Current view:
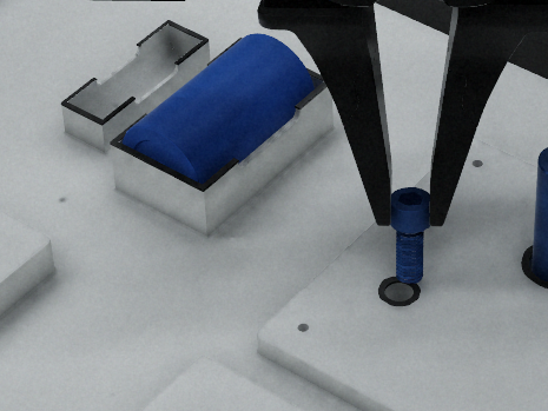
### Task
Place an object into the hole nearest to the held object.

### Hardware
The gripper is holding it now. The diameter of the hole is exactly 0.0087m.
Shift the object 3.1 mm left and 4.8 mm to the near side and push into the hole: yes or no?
No. Tilt the object's rear end 8 deg to the near side, pivoting on its bottom. Then make that move, and guide it straight in.
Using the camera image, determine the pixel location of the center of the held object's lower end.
(409, 276)
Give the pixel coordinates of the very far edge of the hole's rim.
(399, 280)
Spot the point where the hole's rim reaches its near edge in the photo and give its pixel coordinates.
(399, 301)
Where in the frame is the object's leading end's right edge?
(423, 277)
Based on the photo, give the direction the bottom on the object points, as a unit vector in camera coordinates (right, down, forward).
[0.00, 0.81, 0.58]
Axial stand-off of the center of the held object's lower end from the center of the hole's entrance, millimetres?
1.2 mm
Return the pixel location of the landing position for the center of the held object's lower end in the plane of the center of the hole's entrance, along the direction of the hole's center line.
(409, 279)
